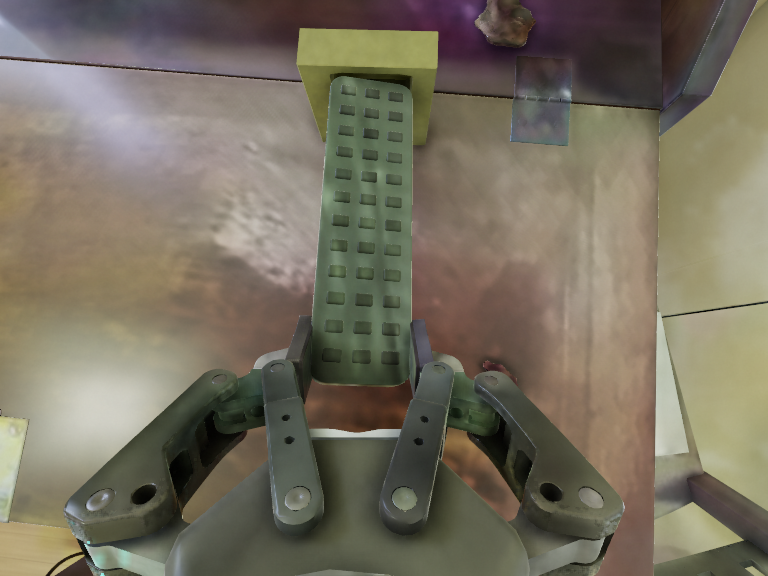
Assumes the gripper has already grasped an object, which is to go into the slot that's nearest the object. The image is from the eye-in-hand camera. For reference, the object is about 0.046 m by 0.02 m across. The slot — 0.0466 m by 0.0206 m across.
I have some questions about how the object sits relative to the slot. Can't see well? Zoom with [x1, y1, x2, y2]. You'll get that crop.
[190, 0, 610, 420]
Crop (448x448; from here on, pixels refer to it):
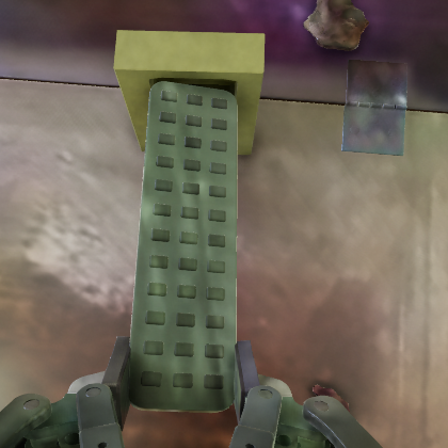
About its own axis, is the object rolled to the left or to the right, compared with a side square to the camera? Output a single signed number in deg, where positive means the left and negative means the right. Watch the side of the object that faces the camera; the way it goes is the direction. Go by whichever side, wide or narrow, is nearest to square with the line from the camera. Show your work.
Across its leading end, its midline runs from [156, 92] to [228, 102]
Square to the camera, that would run from [156, 94] to [229, 99]
So it's rolled about 6° to the right
Final answer: -6
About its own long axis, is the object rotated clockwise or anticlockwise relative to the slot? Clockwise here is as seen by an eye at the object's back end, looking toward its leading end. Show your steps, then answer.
Across its leading end, its midline runs from [156, 92] to [228, 102]
Matched to the slot, that would run from [156, 97] to [229, 97]
So it's rolled about 10° clockwise
Final answer: clockwise
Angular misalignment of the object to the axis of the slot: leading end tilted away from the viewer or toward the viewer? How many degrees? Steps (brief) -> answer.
Leading end at [192, 97]
50 mm back along its center line: [189, 177]
If it were straight, that would be at [187, 184]
The difference has a component of 5.8 px toward the viewer
At about 0.89 px/mm, that's 5.8 / 0.89 = 6.5 mm
Its back end leans asin(6.5 / 50) = 7° that way, so its leading end points away from the viewer
Final answer: away, 7°
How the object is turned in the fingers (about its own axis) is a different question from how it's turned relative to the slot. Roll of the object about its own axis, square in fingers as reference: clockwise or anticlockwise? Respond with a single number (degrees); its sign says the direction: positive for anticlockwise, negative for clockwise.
-7
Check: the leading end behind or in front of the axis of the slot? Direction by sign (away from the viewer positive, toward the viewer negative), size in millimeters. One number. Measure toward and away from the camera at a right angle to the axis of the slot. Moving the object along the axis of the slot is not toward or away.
+0.2
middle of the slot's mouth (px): [194, 91]
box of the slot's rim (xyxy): [148, 77, 238, 105]
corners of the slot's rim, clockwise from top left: [148, 77], [238, 79], [236, 105], [153, 102]
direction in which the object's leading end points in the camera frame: [0.02, -0.96, 0.29]
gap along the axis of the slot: 3.1 mm
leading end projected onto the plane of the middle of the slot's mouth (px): [193, 92]
